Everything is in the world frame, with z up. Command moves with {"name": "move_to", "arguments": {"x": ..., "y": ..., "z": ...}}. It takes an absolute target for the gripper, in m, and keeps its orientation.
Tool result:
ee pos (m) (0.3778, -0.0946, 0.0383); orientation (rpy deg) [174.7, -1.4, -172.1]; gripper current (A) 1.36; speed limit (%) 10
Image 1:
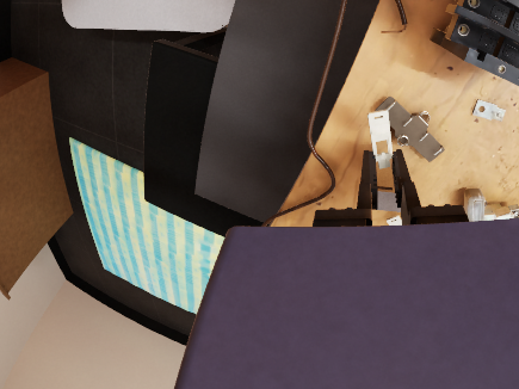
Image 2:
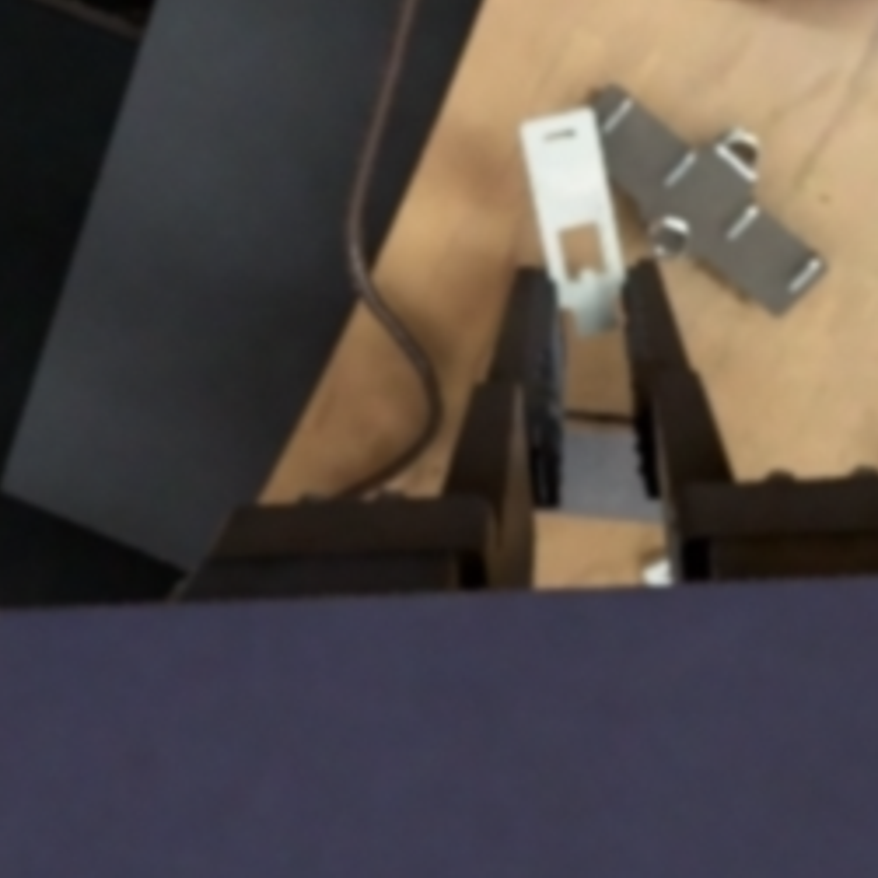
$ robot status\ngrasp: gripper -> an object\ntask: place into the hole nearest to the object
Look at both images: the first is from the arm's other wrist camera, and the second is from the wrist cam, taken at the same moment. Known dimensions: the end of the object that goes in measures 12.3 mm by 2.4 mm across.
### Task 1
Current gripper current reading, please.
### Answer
1.36 A
